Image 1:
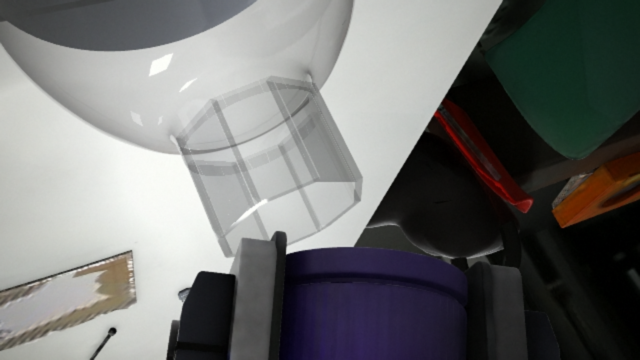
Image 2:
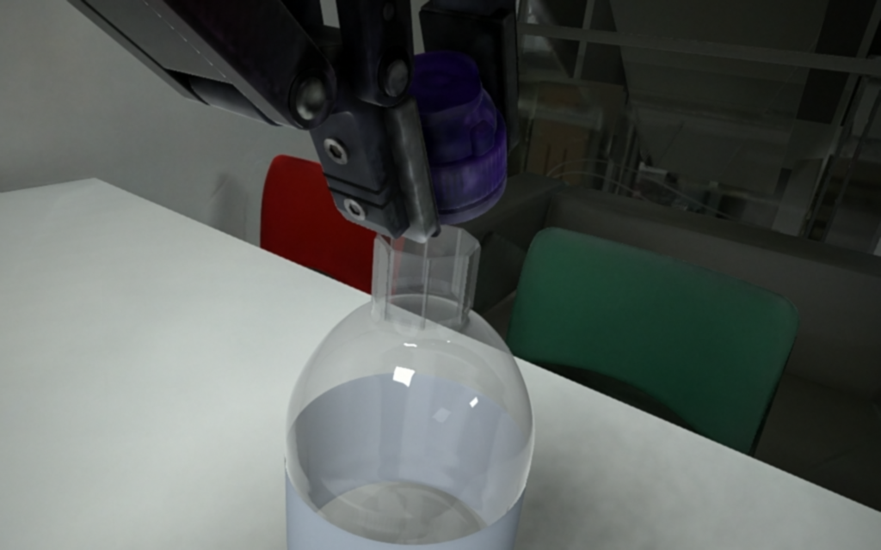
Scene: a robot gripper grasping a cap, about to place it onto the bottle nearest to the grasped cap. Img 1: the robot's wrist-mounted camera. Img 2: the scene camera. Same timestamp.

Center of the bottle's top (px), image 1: (293, 219)
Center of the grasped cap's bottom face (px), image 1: (365, 276)
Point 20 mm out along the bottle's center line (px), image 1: (343, 330)
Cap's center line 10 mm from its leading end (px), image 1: (362, 340)
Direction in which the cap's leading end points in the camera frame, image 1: [0.06, -0.92, 0.38]
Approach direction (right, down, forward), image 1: [-0.40, -0.84, 0.37]
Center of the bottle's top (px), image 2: (428, 238)
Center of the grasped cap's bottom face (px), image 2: (442, 180)
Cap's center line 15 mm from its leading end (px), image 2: (437, 131)
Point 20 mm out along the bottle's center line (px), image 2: (436, 160)
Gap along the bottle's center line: 14 mm
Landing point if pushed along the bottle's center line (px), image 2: (437, 230)
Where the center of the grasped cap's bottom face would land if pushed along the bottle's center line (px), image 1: (329, 203)

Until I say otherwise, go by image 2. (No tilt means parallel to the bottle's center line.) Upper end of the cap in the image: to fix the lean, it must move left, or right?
right

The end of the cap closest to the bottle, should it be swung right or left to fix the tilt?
It should be swung left.

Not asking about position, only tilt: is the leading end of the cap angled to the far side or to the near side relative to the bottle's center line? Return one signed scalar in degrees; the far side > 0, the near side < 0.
26.4

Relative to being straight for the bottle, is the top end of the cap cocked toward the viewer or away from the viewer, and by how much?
Toward the viewer, 26.4°

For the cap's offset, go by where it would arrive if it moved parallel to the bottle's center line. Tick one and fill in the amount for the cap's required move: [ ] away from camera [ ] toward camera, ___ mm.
Toward camera, 6 mm

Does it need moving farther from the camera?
No.
